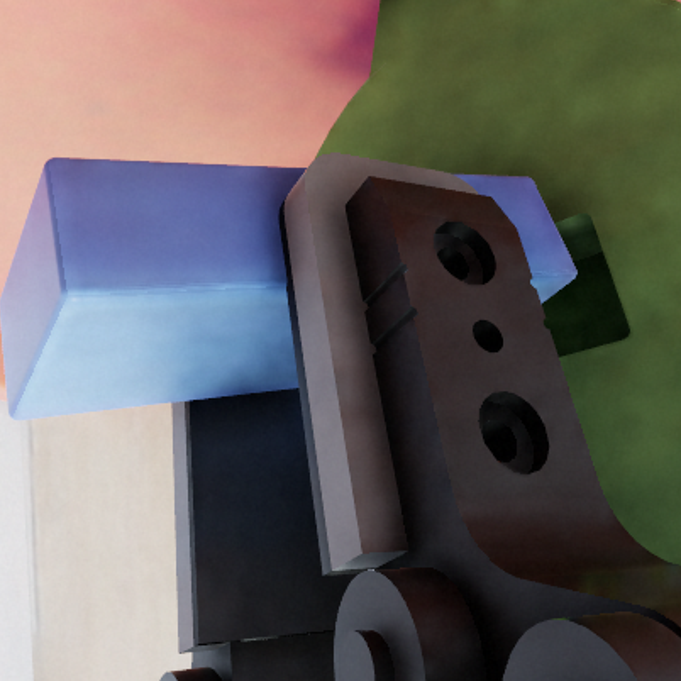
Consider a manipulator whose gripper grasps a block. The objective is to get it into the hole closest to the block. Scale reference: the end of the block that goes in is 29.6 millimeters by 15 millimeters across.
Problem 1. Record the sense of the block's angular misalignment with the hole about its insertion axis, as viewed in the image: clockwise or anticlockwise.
anticlockwise

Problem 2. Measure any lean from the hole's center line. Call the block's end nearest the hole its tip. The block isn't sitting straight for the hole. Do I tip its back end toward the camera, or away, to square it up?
Toward

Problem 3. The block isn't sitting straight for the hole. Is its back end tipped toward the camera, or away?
Away

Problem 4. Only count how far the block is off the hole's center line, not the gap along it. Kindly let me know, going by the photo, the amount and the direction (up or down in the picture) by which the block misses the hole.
Up, 3.5 mm

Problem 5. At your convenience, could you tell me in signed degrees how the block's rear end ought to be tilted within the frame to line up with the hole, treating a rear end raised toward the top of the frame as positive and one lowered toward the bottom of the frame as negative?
+5.6°

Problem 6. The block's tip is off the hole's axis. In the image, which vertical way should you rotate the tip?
Down
